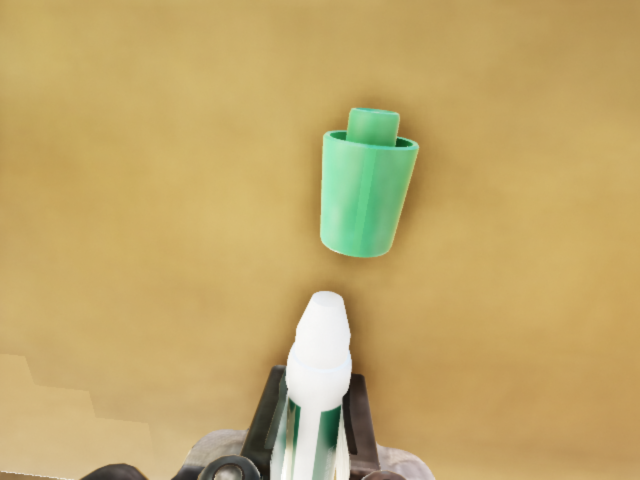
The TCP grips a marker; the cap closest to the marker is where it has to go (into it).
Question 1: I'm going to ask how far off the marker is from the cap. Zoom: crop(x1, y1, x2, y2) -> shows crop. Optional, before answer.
crop(240, 150, 510, 420)
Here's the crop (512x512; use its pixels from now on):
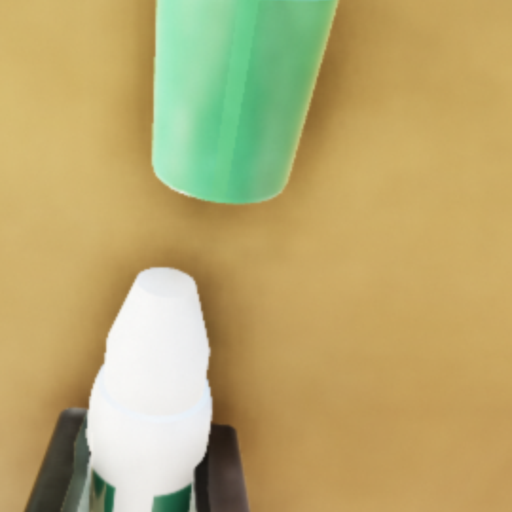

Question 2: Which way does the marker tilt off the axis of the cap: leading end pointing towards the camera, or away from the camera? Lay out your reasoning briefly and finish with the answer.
Leading end at (166, 282)
30 mm back along its center line: (144, 455)
If it were straight, that would be at (145, 445)
The difference has a component of 10.7 px towards the camera
At about 5.21 px/mm, that's 10.7 / 5.21 = 2.1 mm
Its back end leans asin(2.1 / 30) = 4° that way, so its leading end points away from the camera
Final answer: Away

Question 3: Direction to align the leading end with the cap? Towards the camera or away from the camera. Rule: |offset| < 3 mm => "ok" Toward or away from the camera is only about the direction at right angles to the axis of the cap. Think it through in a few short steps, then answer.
Leading end at (166, 282), cap at (219, 173)
Gap along the axis ≈ 18.0 mm
Pushed straight in, it lands at (181, 160)
Its miss has a component of 7.4 px away from the camera
Scale that way ≈ 3.27 px/mm
Offset = 7.4 / 3.27 = 2.3 mm
Final answer: ok

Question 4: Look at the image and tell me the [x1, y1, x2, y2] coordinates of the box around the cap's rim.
[158, 149, 280, 201]

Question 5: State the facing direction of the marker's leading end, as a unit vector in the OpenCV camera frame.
[0.10, -0.93, -0.35]

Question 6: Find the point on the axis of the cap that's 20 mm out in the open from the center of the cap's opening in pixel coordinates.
(198, 309)
